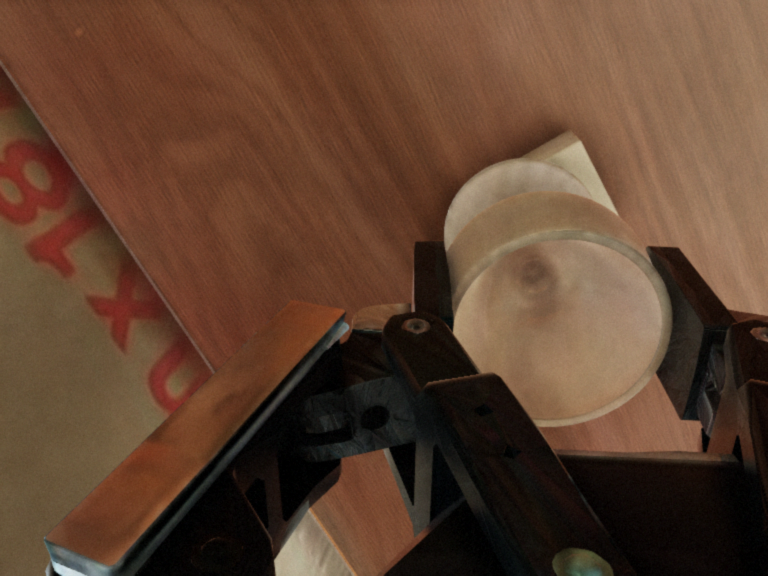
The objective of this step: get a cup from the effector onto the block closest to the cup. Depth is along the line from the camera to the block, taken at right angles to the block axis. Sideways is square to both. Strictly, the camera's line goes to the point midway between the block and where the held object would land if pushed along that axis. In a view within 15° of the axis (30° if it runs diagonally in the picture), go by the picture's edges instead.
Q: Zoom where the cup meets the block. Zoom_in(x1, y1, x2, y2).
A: zoom_in(320, 0, 680, 360)
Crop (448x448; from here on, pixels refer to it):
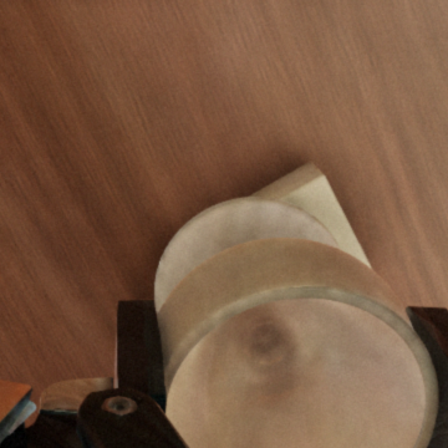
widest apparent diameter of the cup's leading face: 192 px
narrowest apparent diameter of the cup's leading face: 172 px
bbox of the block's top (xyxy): [203, 172, 381, 346]
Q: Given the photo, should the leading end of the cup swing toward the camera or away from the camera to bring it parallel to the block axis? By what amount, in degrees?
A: away, 2 degrees
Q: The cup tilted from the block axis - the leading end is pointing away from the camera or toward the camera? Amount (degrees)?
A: toward, 2 degrees
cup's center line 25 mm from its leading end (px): (265, 334)
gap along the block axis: 4 mm
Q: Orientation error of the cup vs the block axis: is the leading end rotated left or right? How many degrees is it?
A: right, 2 degrees
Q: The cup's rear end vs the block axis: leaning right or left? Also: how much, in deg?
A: left, 2 degrees
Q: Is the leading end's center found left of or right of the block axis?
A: left
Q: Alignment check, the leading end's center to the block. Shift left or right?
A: right
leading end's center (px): (248, 286)
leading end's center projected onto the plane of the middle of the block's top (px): (245, 281)
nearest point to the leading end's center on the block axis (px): (296, 268)
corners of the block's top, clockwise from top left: (203, 241), (325, 172), (381, 284), (264, 346)
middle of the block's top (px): (293, 263)
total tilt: 3 degrees
